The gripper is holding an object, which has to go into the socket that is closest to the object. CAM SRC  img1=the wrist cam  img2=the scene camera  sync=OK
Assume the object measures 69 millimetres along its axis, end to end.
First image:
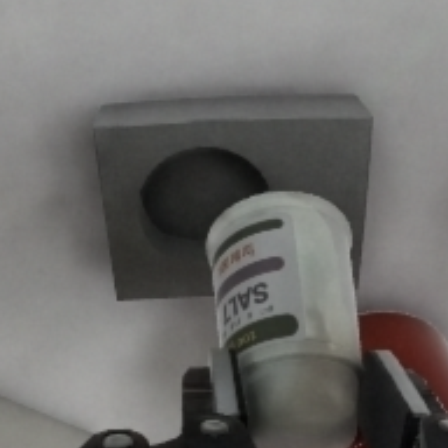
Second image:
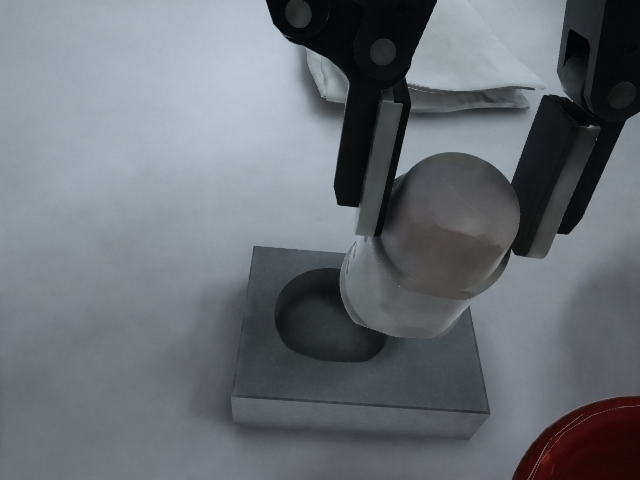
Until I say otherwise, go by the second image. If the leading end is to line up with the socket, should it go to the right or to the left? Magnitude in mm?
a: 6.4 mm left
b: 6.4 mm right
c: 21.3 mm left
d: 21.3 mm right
c
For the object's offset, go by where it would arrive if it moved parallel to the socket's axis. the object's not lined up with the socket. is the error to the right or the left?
to the right
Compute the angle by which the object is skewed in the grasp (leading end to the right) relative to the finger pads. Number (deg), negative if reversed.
-1
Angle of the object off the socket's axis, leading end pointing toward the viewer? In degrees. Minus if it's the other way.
-20
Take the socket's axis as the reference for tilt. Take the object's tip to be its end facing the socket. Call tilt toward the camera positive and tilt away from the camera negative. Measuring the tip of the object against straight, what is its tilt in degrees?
-20°
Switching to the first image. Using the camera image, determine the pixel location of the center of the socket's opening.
[205, 209]
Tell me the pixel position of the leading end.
[278, 240]
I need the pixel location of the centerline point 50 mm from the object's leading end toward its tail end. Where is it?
[297, 385]
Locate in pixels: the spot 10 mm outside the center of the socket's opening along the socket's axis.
[206, 223]
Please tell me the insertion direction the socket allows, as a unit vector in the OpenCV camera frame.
[0.00, -0.62, 0.78]
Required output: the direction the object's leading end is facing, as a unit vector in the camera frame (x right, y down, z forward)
[-0.02, -0.86, 0.52]
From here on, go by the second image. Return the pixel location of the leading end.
[401, 285]
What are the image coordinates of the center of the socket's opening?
[333, 314]
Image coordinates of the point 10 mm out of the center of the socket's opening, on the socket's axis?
[336, 299]
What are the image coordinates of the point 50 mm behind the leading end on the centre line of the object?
[443, 233]
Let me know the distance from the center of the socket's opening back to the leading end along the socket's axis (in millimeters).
22.6 mm
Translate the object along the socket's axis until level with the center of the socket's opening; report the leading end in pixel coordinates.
[389, 319]
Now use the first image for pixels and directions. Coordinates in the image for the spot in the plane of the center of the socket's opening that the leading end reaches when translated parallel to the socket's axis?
[270, 207]
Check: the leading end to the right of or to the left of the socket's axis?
right
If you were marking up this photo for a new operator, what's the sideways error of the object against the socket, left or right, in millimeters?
Right, 21.8 mm
